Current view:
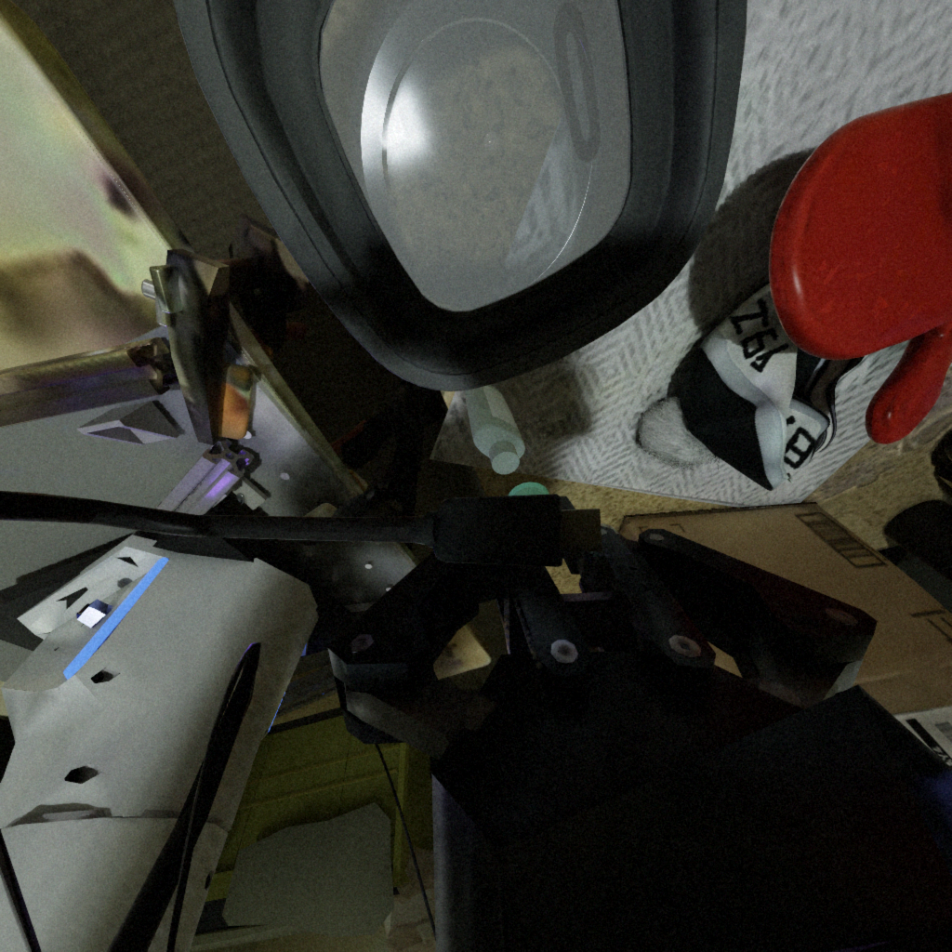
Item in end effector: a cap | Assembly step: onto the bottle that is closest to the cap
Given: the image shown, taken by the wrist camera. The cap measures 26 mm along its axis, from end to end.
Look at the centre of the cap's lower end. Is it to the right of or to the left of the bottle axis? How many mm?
6 mm right
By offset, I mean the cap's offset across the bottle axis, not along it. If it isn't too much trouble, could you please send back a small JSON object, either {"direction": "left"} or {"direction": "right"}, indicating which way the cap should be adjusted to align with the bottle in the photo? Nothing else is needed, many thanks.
{"direction": "left"}
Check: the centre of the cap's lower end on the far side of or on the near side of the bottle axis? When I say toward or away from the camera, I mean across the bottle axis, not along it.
Near side
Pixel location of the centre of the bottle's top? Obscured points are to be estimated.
[505, 463]
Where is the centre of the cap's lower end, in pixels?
[528, 498]
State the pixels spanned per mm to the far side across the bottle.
1.3
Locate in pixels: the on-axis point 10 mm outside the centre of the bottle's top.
[508, 473]
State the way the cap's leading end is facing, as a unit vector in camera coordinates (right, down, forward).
[-0.05, -0.62, 0.79]
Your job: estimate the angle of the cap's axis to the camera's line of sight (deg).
43
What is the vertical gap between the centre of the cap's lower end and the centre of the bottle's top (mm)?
37
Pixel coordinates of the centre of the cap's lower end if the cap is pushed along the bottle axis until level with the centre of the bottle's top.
[514, 458]
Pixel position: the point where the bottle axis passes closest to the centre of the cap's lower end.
[518, 503]
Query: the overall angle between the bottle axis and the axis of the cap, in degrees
3
